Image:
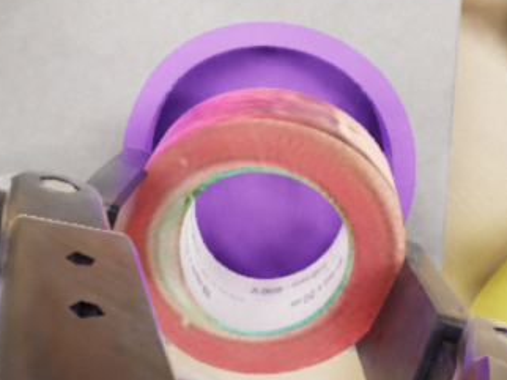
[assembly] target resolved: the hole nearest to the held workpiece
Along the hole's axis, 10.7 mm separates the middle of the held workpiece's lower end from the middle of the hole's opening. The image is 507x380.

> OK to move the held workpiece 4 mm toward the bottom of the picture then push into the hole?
No. That move goes the wrong way. Tilt the held workpiece's back end 4 degrees right and 11 degrees toward the top of the picture, pivoting on its leading end. Shift the held workpiece 4 mm toward the top of the picture. Then slide it straight in.
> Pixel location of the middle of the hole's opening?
(264, 177)
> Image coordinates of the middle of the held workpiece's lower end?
(266, 210)
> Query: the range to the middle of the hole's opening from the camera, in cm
14.6 cm
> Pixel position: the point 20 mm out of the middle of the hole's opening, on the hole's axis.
(264, 203)
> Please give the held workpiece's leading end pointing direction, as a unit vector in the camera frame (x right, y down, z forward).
[0.08, -0.32, 0.94]
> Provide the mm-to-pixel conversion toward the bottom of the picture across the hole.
4.5
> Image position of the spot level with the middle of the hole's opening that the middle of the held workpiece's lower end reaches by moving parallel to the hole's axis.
(266, 196)
